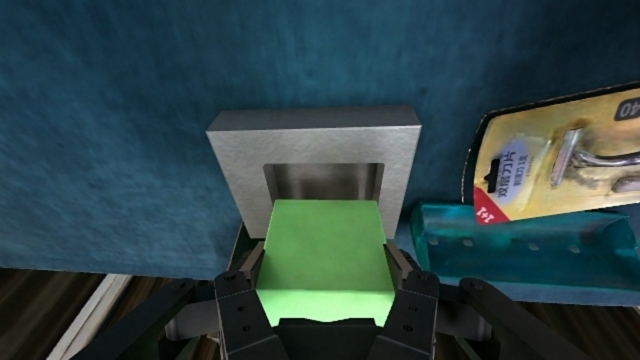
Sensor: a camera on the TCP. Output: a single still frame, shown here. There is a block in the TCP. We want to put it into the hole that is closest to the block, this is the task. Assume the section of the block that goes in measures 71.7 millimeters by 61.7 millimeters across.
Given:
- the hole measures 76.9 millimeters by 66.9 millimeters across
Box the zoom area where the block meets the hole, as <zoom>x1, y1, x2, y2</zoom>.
<zoom>200, 90, 460, 350</zoom>
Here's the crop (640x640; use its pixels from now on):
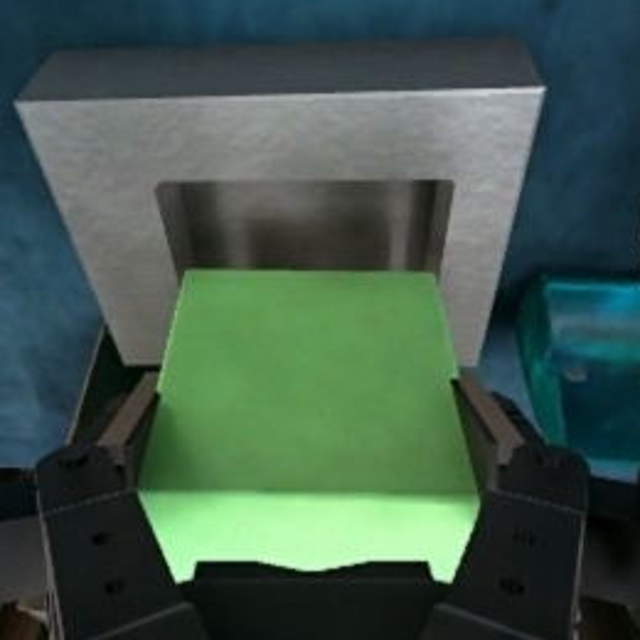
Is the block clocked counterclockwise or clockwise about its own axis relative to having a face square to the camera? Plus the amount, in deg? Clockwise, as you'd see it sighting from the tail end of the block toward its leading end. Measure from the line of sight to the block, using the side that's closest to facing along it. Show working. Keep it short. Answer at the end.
Across its leading end, its midline runs from (195, 337) to (422, 343)
Square to the camera, that would run from (195, 335) to (422, 346)
So it's rolled about 2° counterclockwise
Final answer: Counterclockwise, 2°
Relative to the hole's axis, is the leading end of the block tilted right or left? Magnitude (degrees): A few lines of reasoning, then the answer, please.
Leading end at (308, 340)
50 mm back along its center line: (301, 495)
If it were straight, that would be at (302, 503)
The difference has a component of 1.2 px left
At about 4.04 px/mm, that's 1.2 / 4.04 = 0.3 mm
Its tail end leans asin(0.3 / 50) = 0° that way
Final answer: 0°
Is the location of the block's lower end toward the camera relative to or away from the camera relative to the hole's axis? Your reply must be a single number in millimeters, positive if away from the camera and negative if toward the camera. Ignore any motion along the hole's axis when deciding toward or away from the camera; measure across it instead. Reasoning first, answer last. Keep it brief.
Leading end at (308, 340), hole at (305, 272)
Gap along the axis ≈ 3.8 mm
Pushed straight in, it lands at (308, 330)
Its miss has a component of 58.0 px away from the camera
Scale that way ≈ 2.17 px/mm
Offset = 58.0 / 2.17 = 26.7 mm
Final answer: 26.7
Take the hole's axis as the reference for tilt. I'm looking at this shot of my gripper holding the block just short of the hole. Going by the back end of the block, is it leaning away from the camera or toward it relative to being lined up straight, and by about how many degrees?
Toward the camera, 5°
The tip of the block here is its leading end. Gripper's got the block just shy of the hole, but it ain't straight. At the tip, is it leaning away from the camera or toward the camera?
Away
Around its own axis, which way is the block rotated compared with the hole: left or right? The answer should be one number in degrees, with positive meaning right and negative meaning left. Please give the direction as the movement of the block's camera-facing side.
2
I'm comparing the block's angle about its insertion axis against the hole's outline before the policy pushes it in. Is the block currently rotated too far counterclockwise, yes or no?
No.
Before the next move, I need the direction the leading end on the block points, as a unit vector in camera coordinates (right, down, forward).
[0.05, -0.60, 0.80]
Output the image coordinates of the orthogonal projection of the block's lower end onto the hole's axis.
(305, 282)
